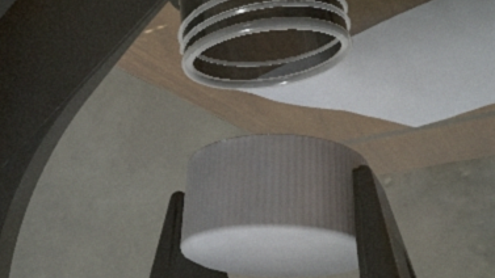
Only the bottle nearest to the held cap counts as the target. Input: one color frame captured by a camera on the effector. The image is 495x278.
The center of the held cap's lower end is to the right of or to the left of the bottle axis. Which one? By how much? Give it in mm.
1.5 mm left
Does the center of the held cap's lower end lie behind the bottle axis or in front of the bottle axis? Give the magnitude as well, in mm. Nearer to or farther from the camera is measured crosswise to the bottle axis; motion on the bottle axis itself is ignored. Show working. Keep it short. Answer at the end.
Leading end at (273, 168), bottle at (267, 63)
Gap along the axis ≈ 18.2 mm
Pushed straight on, it lands at (262, 85)
Its miss has a component of 21.4 px away from the viewer
Scale that way ≈ 1.68 px/mm
Offset = 21.4 / 1.68 = 12.7 mm
Final answer: 12.7 mm behind
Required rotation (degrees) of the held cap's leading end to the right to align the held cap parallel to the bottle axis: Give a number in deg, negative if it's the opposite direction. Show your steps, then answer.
Leading end at (273, 168)
10 mm back along its center line: (272, 216)
If it were straight, that would be at (279, 217)
The difference has a component of 6.5 px to the left
At about 5.04 px/mm, that's 6.5 / 5.04 = 1.3 mm
Its back end leans asin(1.3 / 10) = 7° that way, so its leading end points to the right
Final answer: -7
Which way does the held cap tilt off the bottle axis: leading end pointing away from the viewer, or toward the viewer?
Away
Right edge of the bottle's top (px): (353, 52)
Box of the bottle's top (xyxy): [182, 25, 352, 91]
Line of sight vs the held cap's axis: 68°
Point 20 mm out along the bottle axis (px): (280, 164)
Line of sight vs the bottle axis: 69°
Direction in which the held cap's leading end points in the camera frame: [0.04, -0.89, 0.45]
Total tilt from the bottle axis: 14°
